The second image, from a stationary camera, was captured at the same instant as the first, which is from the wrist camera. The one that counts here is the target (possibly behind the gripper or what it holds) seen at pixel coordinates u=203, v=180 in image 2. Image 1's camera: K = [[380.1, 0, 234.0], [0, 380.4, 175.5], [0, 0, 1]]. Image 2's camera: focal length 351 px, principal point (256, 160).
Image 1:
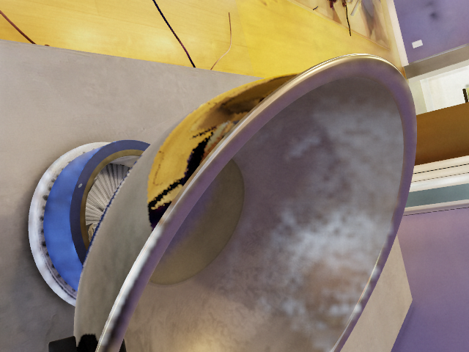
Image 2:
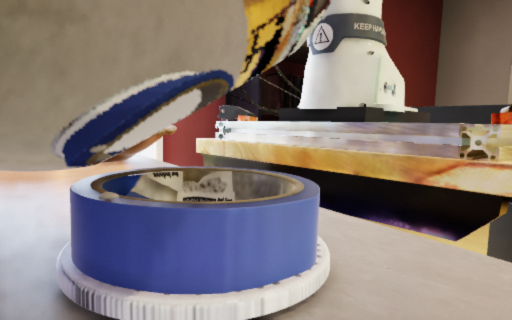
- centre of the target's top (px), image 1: (146, 218)
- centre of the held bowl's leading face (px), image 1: (193, 219)
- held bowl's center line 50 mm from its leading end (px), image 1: (261, 264)
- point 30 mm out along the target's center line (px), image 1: (183, 211)
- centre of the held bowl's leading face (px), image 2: (197, 104)
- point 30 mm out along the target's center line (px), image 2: (204, 105)
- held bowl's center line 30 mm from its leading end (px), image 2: (153, 29)
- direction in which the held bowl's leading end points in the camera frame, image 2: [0.48, 0.84, 0.24]
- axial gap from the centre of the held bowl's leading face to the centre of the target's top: 29.8 mm
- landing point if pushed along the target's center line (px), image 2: (196, 184)
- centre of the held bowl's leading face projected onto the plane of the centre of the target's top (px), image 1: (156, 225)

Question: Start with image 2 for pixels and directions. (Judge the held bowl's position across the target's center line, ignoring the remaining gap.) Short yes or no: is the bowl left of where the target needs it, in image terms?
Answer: Yes

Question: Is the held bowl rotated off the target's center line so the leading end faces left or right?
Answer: right

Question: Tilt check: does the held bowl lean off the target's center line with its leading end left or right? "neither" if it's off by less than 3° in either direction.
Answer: right

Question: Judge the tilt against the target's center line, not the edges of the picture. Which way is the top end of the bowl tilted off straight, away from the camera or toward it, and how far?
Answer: Toward the camera, 5 degrees

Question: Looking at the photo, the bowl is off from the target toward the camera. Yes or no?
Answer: Yes

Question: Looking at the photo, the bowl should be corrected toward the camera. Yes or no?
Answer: No
